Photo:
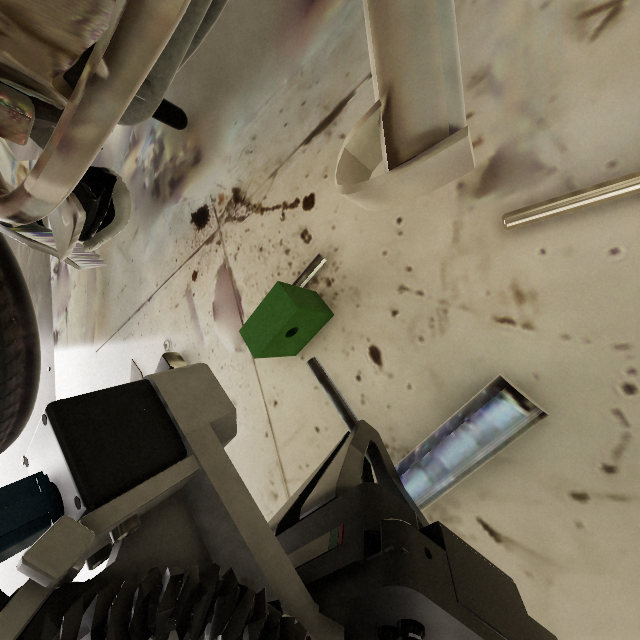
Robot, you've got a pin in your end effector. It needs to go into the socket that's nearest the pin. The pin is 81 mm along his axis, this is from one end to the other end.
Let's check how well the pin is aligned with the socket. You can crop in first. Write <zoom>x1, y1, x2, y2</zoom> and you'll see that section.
<zoom>270, 300, 380, 410</zoom>
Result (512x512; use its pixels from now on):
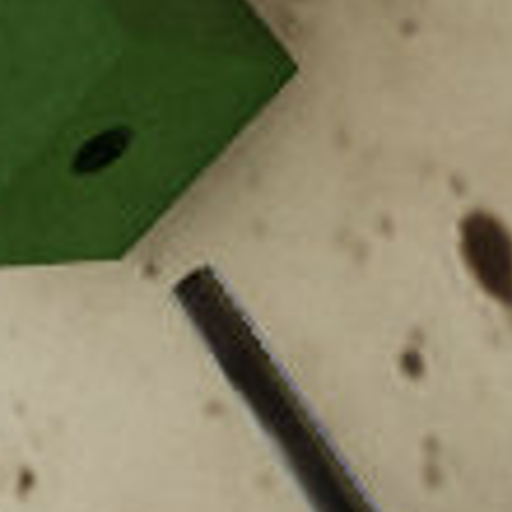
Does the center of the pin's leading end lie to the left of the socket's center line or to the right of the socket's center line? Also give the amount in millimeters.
0.3 mm right
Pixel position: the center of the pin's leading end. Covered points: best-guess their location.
(192, 282)
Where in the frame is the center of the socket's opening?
(102, 151)
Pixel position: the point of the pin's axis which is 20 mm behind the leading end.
(264, 390)
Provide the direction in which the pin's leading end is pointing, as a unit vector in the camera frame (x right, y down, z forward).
[-0.54, -0.73, 0.42]
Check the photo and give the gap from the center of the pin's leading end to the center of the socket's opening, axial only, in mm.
27.1
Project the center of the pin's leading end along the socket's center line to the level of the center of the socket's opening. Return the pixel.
(104, 151)
